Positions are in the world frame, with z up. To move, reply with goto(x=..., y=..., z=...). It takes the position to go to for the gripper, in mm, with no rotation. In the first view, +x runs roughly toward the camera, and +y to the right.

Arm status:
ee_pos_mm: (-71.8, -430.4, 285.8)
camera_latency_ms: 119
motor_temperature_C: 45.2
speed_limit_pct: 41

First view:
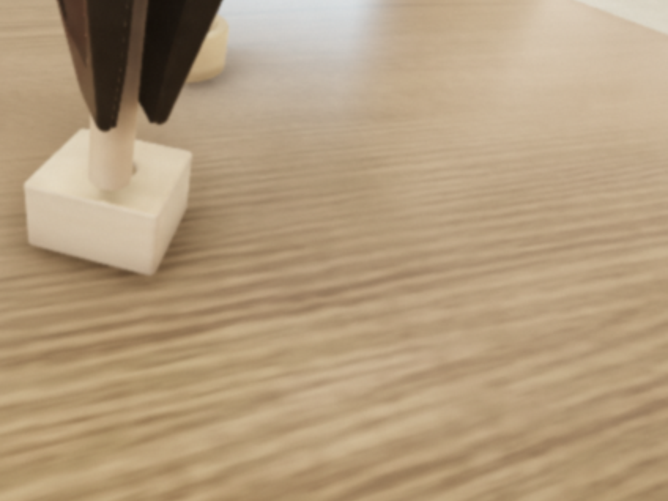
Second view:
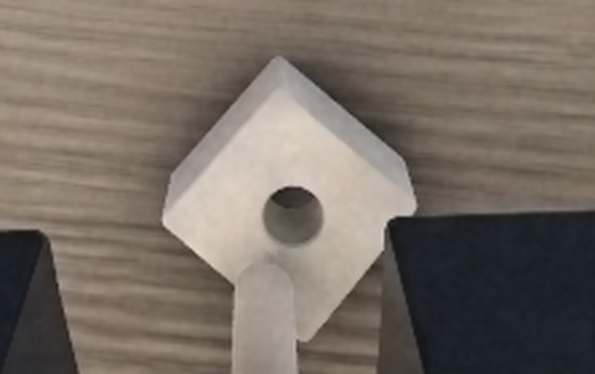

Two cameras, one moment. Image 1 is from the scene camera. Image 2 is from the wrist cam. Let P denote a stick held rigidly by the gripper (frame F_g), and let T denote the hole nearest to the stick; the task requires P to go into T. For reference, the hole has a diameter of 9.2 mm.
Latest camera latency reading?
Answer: 119 ms
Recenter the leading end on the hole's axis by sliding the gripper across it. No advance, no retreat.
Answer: goto(x=-82.2, y=-429.3, z=285.8)
